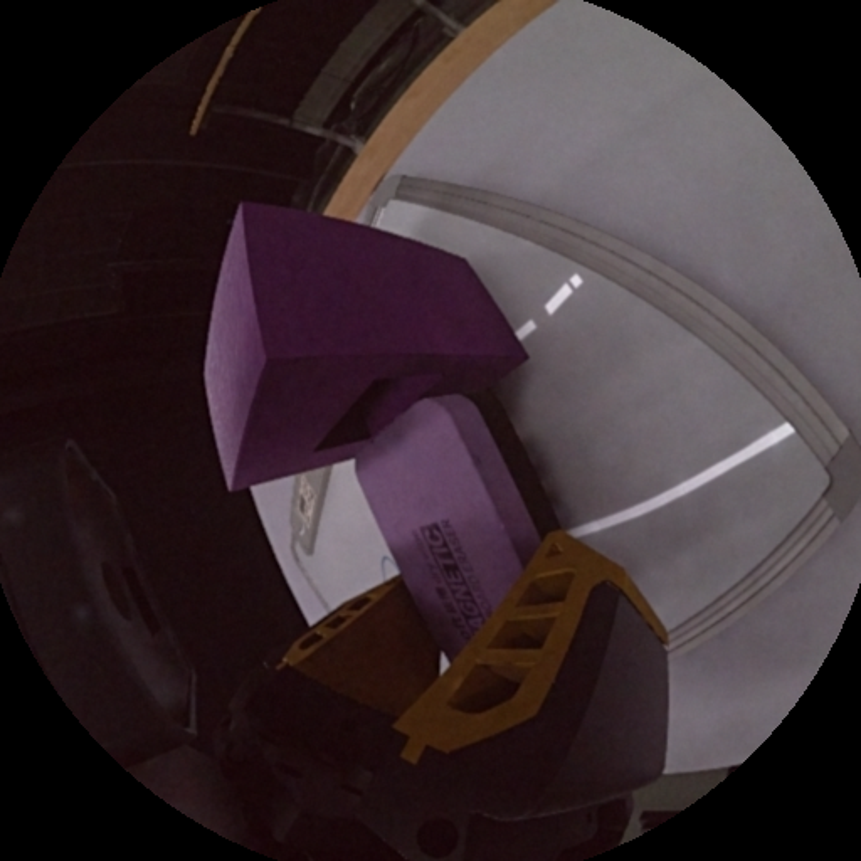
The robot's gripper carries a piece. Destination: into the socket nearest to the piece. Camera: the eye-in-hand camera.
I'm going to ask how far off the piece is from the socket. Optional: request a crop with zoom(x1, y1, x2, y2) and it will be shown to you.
zoom(260, 270, 670, 680)
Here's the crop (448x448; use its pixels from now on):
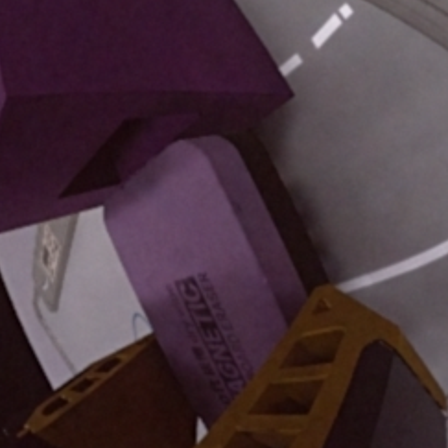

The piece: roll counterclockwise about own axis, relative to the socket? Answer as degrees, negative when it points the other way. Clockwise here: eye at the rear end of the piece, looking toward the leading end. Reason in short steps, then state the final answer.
Across its leading end, its midline runs from [132, 190] to [212, 128]
Matched to the socket, that would run from [134, 189] to [210, 128]
So it's rolled about 2° clockwise
Answer: -2

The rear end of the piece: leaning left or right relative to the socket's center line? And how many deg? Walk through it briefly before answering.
Leading end at [167, 163]
50 mm back along its center line: [239, 314]
If it were straight, that would be at [237, 315]
The difference has a component of 1.5 px right
At about 3.41 px/mm, that's 1.5 / 3.41 = 0.4 mm
Its rear end leans asin(0.4 / 50) = 0° that way
Answer: 0°

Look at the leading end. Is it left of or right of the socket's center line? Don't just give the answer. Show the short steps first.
Leading end at [167, 163], socket at [122, 159]
Gap along the axis ≈ 7.4 mm
Pushed straight in, it lands at [157, 141]
Its miss has a component of 39.6 px right
Scale that way ≈ 3.23 px/mm
Offset = 39.6 / 3.23 = 12.3 mm
Answer: Right

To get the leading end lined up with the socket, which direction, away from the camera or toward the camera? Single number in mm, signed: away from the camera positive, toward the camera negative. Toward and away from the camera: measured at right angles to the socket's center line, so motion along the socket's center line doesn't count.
2.4

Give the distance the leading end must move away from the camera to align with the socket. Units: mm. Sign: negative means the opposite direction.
2.4
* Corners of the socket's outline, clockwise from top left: [125, 118], [204, 113], [120, 184], [56, 199]
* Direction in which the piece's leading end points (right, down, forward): [-0.42, -0.89, 0.18]
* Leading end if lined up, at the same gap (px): [131, 181]
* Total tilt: 1°
